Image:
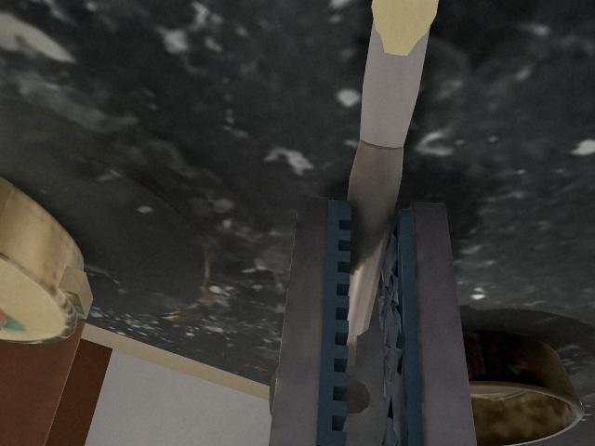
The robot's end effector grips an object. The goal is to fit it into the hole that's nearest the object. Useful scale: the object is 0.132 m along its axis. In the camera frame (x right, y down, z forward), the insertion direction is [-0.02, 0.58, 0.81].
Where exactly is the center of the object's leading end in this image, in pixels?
(344, 362)
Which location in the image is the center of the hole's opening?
(351, 395)
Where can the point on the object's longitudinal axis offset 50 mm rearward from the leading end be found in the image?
(362, 253)
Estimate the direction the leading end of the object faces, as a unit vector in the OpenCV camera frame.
[-0.01, 0.64, 0.76]
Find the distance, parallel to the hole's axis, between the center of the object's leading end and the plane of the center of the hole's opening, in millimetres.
3.5 mm
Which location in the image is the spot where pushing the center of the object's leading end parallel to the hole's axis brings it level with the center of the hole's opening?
(343, 367)
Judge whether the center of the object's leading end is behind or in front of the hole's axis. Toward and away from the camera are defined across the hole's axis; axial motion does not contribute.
Behind
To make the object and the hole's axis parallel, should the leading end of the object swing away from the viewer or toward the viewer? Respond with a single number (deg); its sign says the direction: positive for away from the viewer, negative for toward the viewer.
4
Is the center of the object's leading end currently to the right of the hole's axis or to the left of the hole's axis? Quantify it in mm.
Left, 4.1 mm
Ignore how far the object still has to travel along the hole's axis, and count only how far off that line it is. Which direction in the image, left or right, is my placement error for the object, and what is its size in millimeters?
Left, 4.1 mm
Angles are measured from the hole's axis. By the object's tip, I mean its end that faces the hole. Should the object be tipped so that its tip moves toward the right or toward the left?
Its tip should move toward the left.
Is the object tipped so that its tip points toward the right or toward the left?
Its tip points toward the right.
